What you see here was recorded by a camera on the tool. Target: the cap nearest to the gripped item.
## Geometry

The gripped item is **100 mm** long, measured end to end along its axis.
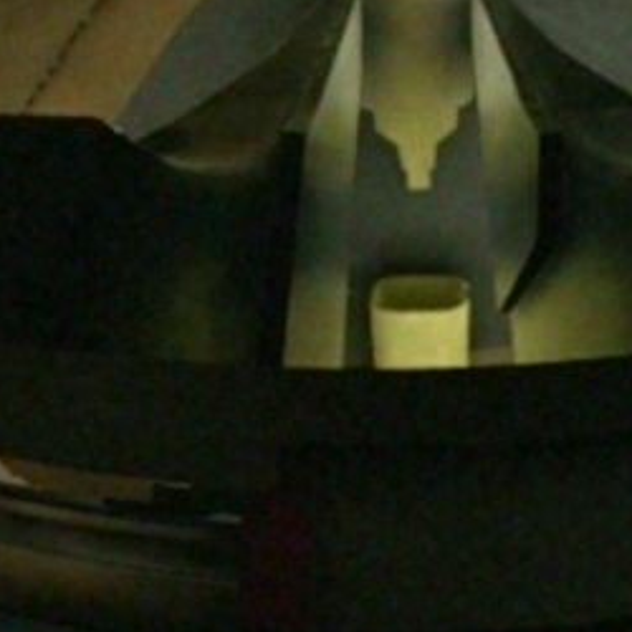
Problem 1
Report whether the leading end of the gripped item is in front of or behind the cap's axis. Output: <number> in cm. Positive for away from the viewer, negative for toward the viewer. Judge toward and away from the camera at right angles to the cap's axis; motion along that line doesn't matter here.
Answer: -0.9

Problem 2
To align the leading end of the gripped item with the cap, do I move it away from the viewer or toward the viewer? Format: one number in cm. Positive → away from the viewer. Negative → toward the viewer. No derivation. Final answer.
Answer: 0.9

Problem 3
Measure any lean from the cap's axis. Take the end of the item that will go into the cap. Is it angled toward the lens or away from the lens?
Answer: Away from the lens

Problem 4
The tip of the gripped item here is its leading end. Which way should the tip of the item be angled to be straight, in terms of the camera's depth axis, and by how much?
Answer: Toward the camera, 5°

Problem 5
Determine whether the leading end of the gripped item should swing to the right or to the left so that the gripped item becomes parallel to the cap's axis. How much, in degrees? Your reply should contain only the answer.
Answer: Left, 1°

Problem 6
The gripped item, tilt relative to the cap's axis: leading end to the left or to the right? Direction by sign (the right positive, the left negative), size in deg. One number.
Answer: 1
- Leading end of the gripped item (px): (418, 186)
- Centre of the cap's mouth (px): (419, 293)
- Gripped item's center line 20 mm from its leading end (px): (415, 105)
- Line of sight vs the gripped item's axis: 55°

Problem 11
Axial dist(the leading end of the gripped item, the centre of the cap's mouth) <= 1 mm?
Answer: No
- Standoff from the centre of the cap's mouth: 3.5 cm
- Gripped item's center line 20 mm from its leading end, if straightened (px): (416, 101)
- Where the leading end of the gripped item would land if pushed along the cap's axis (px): (422, 315)
